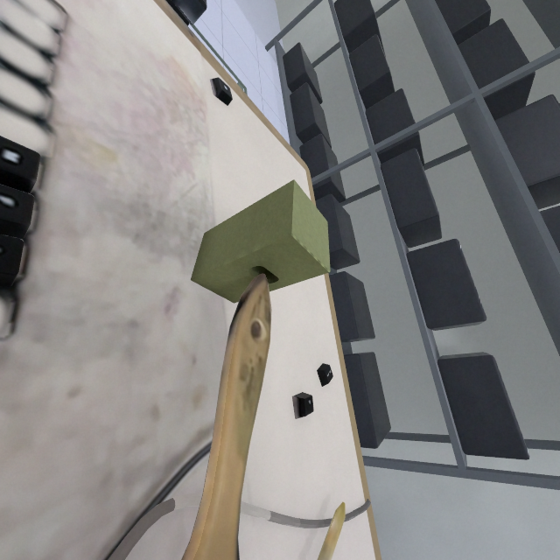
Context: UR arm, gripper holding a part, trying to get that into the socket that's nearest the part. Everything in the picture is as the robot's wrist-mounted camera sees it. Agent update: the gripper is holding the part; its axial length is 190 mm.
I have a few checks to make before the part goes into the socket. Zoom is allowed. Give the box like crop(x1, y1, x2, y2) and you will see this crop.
crop(190, 240, 320, 370)
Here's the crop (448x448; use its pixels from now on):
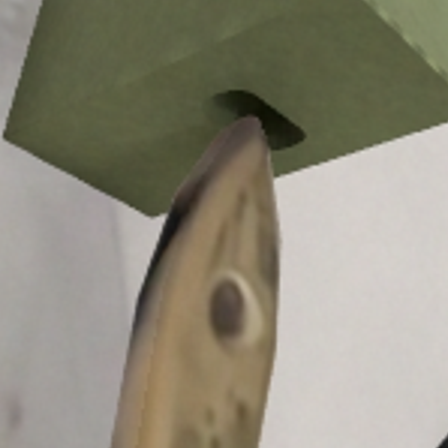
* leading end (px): (246, 121)
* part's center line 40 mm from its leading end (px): (207, 367)
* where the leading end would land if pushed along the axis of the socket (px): (248, 110)
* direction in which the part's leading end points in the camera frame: [0.09, -0.81, 0.58]
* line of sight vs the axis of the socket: 58 degrees

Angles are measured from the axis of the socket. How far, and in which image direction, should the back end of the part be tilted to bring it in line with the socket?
2° to the right

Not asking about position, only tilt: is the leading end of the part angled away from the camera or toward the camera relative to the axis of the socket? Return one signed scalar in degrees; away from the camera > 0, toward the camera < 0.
4
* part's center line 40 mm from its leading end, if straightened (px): (217, 375)

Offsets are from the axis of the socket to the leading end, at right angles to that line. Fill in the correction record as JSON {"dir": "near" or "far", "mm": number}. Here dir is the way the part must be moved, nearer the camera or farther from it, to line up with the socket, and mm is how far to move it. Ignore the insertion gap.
{"dir": "far", "mm": 3.4}

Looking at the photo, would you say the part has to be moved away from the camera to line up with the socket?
Yes
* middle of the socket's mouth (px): (253, 122)
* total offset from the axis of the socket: 3.6 mm
